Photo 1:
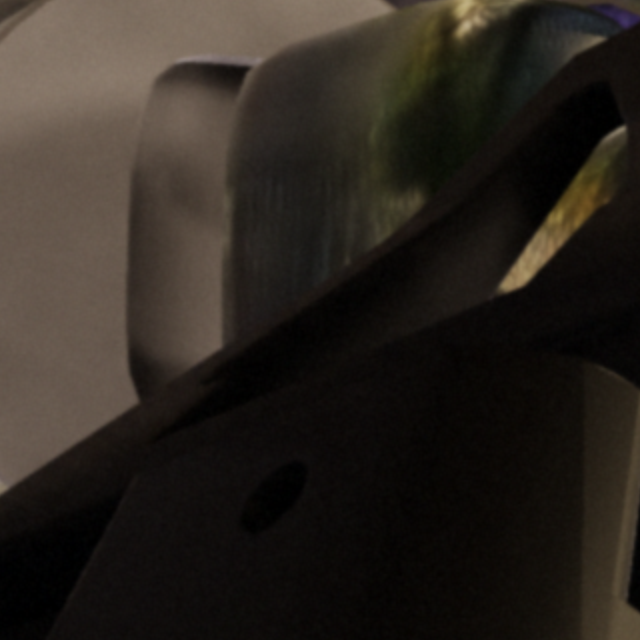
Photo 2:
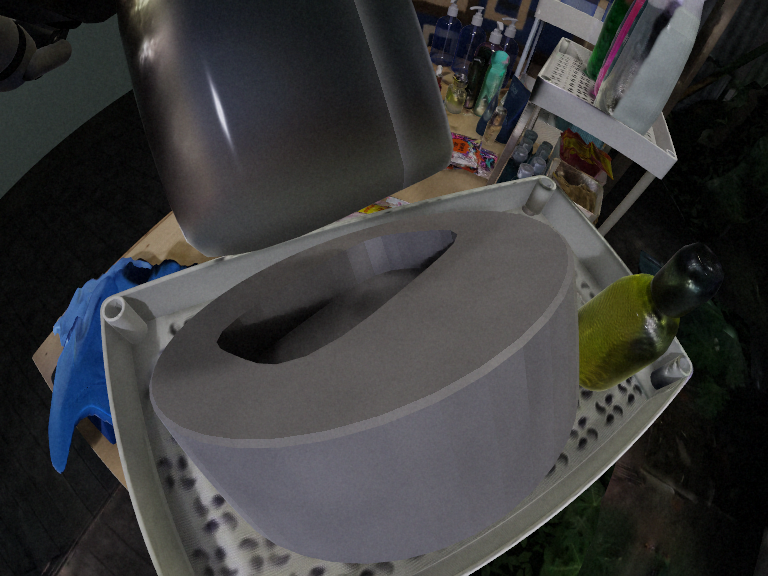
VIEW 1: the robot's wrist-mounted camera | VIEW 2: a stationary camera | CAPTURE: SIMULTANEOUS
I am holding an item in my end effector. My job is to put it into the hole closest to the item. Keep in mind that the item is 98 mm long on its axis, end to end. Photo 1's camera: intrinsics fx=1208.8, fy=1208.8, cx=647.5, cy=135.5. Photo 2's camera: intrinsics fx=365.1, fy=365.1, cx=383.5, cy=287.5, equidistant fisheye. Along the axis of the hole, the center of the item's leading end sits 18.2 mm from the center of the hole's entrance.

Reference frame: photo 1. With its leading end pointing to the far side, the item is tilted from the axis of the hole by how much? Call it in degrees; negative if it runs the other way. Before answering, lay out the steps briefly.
Leading end at (329, 242)
50 mm back along its center line: (494, 245)
If it were straight, that would be at (490, 247)
The difference has a component of 3.6 px to the far side
At about 6.57 px/mm, that's 3.6 / 6.57 = 0.5 mm
Its rear end leans asin(0.5 / 50) = 1° that way, so its leading end points to the near side
Final answer: -1
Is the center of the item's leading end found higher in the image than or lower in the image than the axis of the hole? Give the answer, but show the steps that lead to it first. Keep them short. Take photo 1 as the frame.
Leading end at (329, 242), hole at (250, 242)
Gap along the axis ≈ 18.2 mm
Pushed straight in, it lands at (285, 240)
Its miss has a component of 3.6 px toward the top of the picture
Scale that way ≈ 5.81 px/mm
Offset = 3.6 / 5.81 = 0.6 mm
Final answer: Higher
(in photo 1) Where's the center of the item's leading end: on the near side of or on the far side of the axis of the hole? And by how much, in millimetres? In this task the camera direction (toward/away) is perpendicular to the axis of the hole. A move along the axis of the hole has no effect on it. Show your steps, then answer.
Photo 1: leading end at (329, 242), hole at (250, 242)
Photo 2: leading end at (337, 203), hole at (344, 280)
Let g be the gap along the axis, d the offset away from photo 1's camera, and s the offset downward in photo 1
s ≈ -0.6 mm
In photo 1 it looks 12.2 mm out along the axis: 0.35 g + 0.94 d = 12.2
In photo 2 it looks 15.8 mm out along the axis: 0.95 g - 0.25 d - 0.19 s = 15.8
Solving: g = 18.1 mm, d = 6.2 mm
Final answer: Far side, 6.2 mm
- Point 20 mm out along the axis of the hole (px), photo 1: (297, 244)
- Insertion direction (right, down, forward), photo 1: [-0.63, 0.05, 0.78]
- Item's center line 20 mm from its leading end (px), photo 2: (309, 114)
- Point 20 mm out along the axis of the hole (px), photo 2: (315, 200)
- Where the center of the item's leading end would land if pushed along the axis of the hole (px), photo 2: (363, 279)
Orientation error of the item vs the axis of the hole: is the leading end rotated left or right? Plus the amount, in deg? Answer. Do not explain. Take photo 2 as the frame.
Left, 1 deg
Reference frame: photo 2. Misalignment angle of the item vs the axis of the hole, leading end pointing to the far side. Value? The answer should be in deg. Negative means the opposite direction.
0
